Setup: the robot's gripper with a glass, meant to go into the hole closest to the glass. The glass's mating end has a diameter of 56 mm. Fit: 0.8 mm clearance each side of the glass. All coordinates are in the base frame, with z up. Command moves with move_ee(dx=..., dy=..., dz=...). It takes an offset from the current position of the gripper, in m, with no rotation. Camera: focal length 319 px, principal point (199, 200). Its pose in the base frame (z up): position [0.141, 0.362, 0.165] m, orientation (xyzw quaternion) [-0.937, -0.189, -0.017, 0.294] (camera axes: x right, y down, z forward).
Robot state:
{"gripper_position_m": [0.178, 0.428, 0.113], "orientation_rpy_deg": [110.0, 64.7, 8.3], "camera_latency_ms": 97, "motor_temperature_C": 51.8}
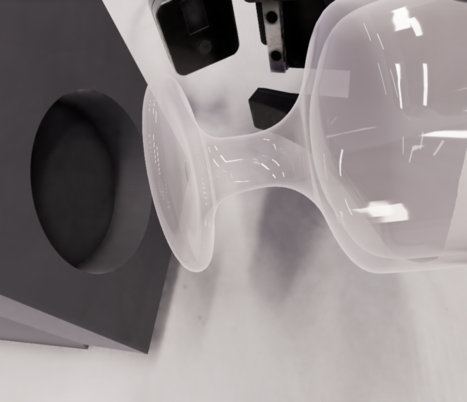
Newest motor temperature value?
51.8 C
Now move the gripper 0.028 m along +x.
move_ee(dx=0.028, dy=0.000, dz=0.000)
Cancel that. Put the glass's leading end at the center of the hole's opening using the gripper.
move_ee(dx=-0.022, dy=-0.004, dz=-0.012)
